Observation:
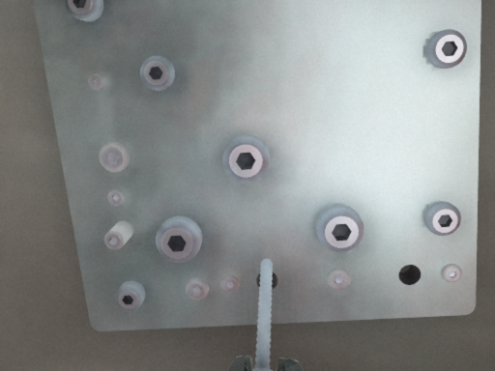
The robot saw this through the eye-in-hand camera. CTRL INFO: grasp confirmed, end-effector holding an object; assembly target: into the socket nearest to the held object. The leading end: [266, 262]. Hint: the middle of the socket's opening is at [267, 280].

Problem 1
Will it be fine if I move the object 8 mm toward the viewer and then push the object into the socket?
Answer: No. That move goes the wrong way. Tilt the object's back end 18° toward the viewer, pivoting on its leading end. Shift the object 8 mm away from the viewer. Then push it straight in.
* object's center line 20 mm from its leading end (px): [264, 316]
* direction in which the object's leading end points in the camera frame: [0.06, -0.51, 0.86]
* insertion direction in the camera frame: [0.05, -0.22, 0.97]
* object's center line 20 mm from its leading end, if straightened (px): [265, 294]
